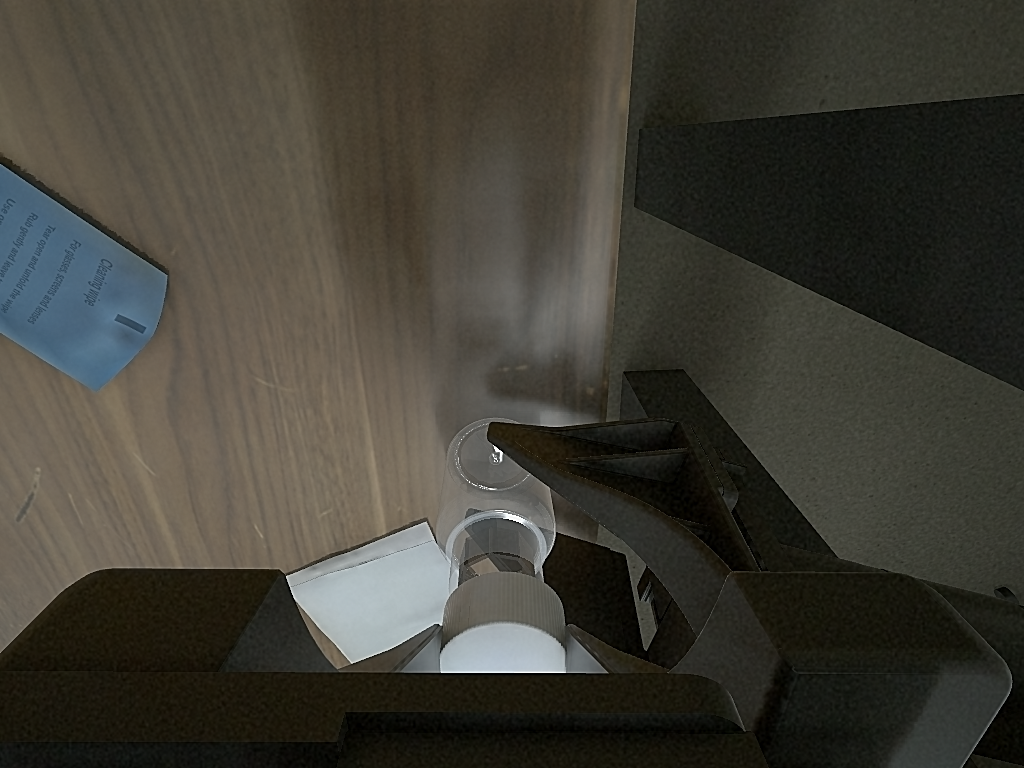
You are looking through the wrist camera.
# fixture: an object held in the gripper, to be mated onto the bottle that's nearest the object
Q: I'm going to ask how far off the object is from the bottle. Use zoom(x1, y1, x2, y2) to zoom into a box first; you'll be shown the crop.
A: zoom(400, 470, 610, 680)
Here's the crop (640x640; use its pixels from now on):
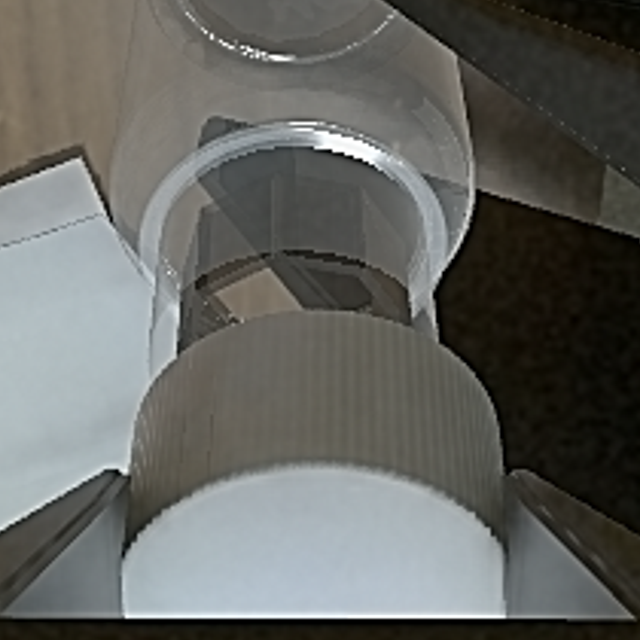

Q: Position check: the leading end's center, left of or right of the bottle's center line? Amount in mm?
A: Right, 2 mm

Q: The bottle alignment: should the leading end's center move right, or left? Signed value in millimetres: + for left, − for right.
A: 2

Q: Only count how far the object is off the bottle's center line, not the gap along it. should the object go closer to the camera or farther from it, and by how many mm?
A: farther from the camera, 2 mm

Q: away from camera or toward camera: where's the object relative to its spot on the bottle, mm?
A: toward camera, 2 mm
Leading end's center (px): [316, 444]
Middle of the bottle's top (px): [293, 342]
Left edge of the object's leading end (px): [133, 445]
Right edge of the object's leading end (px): [499, 444]
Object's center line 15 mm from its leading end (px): [315, 579]
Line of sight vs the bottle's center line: 46°

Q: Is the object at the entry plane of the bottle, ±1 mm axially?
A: No
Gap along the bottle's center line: 15 mm
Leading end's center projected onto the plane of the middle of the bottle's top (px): [314, 329]
